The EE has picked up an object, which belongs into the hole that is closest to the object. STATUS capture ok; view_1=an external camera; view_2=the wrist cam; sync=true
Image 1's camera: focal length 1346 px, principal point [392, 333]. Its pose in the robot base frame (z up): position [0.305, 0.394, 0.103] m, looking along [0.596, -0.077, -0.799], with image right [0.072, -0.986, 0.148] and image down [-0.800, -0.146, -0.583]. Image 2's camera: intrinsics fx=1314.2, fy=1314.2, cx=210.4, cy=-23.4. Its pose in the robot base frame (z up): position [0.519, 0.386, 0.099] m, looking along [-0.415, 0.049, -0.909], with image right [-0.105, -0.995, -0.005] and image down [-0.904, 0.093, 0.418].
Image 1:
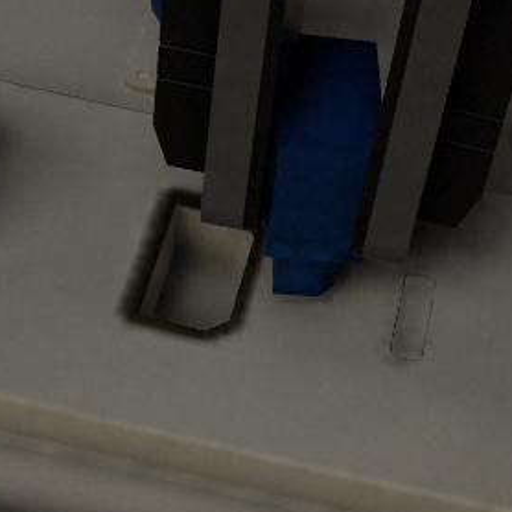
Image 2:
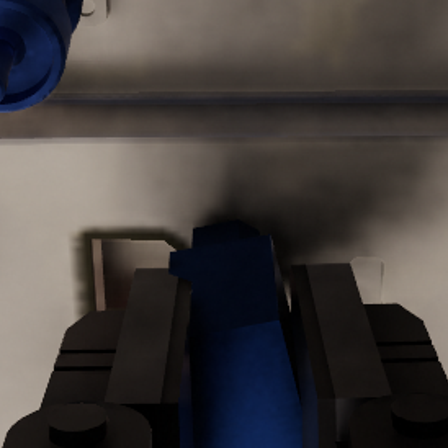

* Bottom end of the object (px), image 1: [302, 248]
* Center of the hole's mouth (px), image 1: [199, 263]
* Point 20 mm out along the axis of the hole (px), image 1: [205, 156]
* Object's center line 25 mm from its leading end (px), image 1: [329, 98]
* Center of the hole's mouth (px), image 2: [139, 304]
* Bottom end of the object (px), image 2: [238, 279]
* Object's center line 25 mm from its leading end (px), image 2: [243, 409]
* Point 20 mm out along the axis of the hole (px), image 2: [129, 419]
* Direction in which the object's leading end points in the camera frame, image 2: [0.00, -0.33, 0.94]
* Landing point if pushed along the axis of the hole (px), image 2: [238, 272]
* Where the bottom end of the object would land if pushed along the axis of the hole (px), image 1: [301, 256]
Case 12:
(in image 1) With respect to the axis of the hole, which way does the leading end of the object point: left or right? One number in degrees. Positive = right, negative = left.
-1
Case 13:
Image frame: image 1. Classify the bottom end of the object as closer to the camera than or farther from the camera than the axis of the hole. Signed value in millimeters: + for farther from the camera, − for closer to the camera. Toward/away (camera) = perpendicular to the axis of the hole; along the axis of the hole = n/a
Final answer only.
3.1
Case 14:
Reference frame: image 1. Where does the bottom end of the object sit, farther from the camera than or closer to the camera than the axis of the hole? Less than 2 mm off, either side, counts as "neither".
Farther
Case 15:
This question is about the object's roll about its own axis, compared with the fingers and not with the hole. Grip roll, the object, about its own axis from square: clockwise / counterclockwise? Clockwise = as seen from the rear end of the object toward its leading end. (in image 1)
Counterclockwise
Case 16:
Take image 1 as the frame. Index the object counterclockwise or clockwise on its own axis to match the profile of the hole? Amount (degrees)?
Clockwise, 12 deg
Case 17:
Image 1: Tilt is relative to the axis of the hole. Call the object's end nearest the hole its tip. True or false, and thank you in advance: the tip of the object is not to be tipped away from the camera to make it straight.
False
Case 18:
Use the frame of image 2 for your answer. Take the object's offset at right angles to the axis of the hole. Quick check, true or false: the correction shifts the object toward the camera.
False
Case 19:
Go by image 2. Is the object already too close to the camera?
Yes
